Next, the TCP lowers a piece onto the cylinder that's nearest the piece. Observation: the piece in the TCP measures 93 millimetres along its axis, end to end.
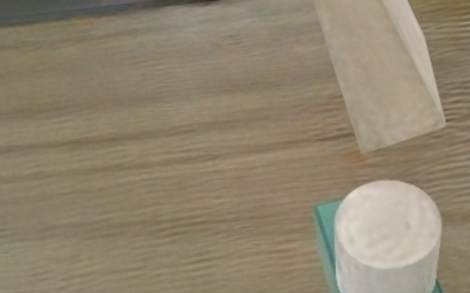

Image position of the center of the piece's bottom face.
(391, 97)
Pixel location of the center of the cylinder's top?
(387, 221)
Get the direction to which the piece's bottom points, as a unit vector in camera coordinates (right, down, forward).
[0.35, 0.45, 0.82]
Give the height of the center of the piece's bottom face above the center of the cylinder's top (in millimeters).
40.3 mm
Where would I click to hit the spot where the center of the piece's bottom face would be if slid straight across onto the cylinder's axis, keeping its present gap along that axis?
(391, 128)
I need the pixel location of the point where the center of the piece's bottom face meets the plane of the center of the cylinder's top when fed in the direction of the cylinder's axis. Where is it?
(387, 193)
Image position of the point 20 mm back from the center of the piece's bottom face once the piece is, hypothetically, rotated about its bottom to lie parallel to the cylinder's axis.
(393, 36)
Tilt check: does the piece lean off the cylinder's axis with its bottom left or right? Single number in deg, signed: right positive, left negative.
+15
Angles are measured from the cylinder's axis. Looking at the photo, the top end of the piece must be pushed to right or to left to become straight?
right
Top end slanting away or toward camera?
toward
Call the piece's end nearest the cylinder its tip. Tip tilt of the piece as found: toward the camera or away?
As found, the tip is tilted 6° away from the camera.
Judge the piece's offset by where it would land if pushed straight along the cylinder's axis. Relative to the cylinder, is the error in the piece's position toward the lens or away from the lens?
Away from the lens
